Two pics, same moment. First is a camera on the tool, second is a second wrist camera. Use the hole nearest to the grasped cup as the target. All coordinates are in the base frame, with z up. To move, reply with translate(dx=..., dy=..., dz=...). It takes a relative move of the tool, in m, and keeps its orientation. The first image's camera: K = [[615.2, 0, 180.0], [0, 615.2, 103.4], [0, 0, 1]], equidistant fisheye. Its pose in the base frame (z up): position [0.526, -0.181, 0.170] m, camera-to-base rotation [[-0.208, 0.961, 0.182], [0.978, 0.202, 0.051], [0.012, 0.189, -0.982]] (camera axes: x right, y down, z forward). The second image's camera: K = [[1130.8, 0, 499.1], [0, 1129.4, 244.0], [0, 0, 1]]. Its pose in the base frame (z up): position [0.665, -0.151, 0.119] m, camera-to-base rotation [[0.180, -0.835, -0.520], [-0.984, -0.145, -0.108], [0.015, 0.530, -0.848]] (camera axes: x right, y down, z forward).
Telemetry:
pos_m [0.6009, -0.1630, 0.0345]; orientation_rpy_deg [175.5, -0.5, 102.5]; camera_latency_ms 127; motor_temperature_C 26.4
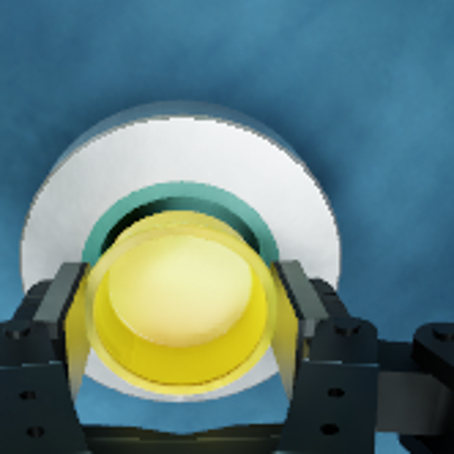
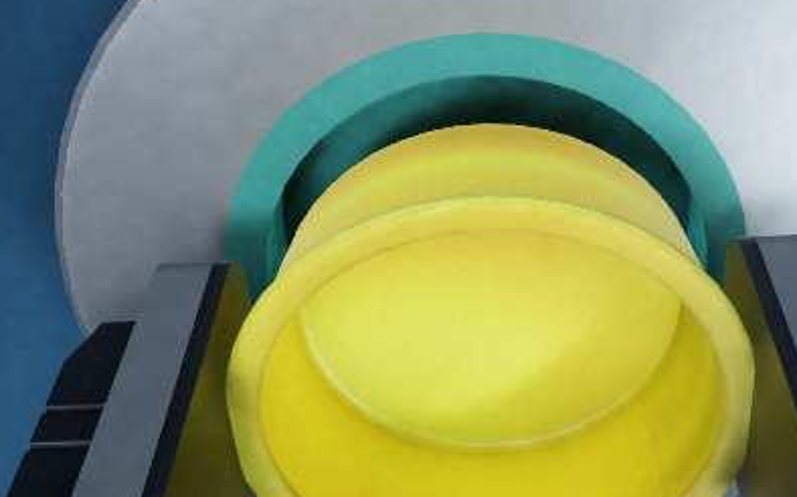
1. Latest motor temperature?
26.4 C

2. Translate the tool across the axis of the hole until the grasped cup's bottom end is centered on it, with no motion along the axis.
translate(dx=-0.0002, dy=0.0002, dz=0.0000)
